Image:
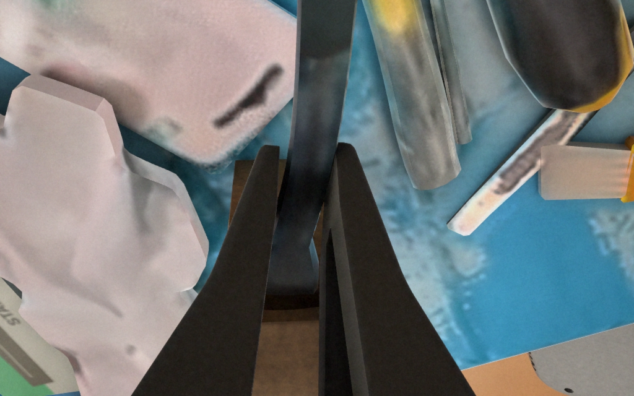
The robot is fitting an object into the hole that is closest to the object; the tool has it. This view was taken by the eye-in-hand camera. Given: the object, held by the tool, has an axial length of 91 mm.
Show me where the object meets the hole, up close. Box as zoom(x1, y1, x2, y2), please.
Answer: zoom(70, 16, 450, 396)
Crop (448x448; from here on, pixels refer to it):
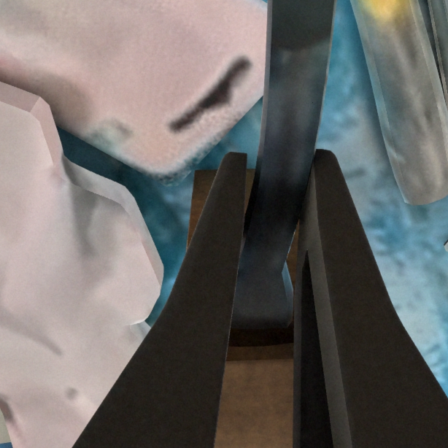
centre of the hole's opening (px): (252, 330)
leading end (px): (250, 317)
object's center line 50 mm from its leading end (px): (268, 150)
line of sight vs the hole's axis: 49°
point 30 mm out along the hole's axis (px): (249, 204)
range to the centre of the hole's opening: 15.2 cm
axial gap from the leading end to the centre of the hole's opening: 0.0035 m
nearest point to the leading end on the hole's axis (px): (252, 317)
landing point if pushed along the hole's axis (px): (250, 330)
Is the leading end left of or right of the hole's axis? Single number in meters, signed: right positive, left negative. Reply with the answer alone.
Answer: -0.0004
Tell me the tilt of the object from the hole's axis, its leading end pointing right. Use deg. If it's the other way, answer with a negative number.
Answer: -4
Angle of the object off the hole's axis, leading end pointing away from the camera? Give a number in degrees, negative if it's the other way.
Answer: 21
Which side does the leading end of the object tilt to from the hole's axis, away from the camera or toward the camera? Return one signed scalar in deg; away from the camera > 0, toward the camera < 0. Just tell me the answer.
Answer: 21
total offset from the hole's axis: 0.0004 m
